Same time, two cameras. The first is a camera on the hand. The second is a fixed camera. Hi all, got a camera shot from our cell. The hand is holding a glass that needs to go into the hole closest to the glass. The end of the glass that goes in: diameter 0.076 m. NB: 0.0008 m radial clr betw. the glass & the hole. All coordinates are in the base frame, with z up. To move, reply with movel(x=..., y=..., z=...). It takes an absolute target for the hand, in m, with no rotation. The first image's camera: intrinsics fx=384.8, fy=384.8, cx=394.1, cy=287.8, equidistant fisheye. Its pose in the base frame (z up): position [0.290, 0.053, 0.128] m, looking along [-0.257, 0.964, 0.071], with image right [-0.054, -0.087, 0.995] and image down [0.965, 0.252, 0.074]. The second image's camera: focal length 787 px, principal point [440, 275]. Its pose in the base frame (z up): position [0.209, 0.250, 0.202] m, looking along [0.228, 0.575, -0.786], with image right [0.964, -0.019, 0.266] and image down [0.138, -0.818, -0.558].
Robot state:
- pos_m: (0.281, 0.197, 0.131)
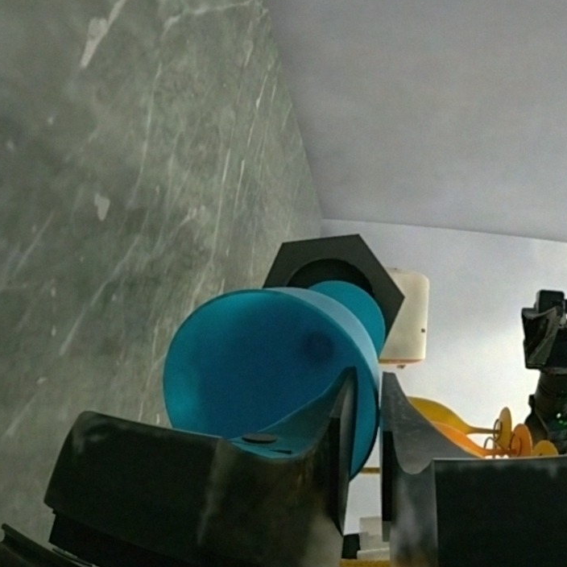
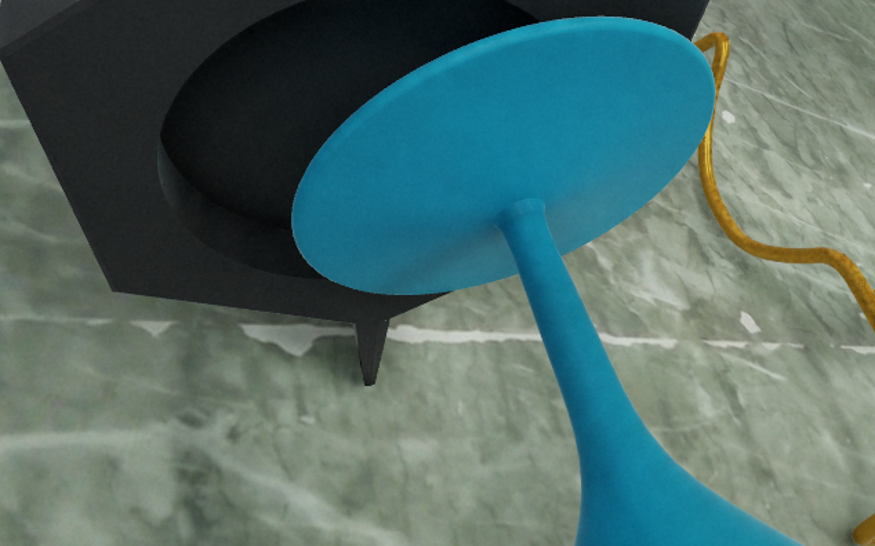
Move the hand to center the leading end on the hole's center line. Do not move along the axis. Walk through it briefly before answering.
Now at (0.281, 0.197, 0.131)
Move by (-0.018, -0.004, -0.009)
x: 0.281 - 0.018 = 0.263
y: 0.197 - 0.004 = 0.193
z: 0.131 - 0.009 = 0.122
So: movel(x=0.263, y=0.193, z=0.122)
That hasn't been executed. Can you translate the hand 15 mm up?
movel(x=0.281, y=0.197, z=0.146)
